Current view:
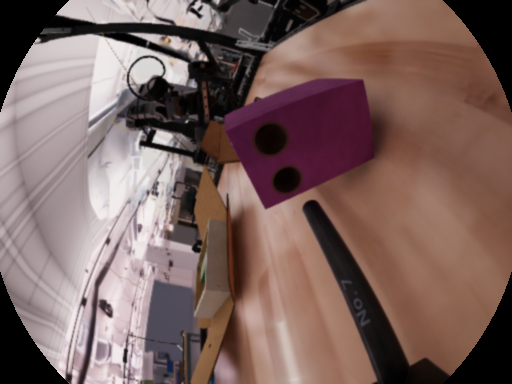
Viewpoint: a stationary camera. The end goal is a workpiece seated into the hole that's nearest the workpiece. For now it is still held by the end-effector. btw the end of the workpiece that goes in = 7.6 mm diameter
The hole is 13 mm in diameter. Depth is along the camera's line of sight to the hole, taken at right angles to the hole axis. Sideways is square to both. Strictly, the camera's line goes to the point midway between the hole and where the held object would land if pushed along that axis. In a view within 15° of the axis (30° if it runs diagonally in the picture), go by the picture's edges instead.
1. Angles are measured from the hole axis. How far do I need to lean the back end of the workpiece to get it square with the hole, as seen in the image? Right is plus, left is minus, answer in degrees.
2°
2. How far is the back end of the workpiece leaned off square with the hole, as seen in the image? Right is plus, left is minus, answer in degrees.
-2°
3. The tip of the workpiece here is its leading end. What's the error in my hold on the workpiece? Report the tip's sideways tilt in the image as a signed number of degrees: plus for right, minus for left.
2°
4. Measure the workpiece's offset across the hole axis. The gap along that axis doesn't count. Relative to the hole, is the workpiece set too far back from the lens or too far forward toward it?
Too far back from the lens, 3.6 mm.
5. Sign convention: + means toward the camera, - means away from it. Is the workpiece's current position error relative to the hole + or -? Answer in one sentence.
The error is -.
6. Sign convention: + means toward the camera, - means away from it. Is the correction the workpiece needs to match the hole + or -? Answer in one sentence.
The correction is +.
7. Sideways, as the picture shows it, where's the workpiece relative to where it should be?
Too far right
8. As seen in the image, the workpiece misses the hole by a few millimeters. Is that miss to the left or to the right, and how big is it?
To the right, 2.0 mm
